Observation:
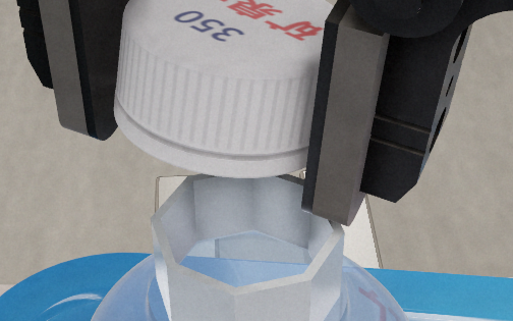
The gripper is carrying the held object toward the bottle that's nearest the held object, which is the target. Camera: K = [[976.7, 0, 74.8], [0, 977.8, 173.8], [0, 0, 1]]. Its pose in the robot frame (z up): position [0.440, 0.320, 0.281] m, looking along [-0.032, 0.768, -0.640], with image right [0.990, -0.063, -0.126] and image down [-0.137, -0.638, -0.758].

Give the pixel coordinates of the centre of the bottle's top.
(244, 224)
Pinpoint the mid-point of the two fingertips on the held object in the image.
(225, 107)
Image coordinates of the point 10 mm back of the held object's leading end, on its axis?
(232, 58)
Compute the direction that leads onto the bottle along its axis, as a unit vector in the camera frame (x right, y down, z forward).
[0.13, 0.76, 0.64]
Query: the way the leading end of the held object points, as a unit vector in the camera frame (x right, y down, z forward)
[-0.05, 0.83, 0.55]
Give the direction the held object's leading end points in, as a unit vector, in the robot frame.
[-0.18, -0.11, -0.98]
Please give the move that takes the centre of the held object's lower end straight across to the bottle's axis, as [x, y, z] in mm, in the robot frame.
[0.2, -14.6, 0.0]
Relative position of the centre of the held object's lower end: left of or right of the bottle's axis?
Left
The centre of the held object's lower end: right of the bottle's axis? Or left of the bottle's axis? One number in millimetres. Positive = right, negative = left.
-3
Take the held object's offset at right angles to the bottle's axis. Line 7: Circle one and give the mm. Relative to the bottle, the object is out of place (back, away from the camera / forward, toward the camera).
Back, away from the camera, 14 mm
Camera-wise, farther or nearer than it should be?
Farther
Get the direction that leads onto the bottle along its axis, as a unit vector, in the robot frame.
[0.00, 0.00, -1.00]
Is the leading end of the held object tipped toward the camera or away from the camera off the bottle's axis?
Toward
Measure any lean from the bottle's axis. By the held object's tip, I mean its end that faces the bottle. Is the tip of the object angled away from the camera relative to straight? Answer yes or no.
no
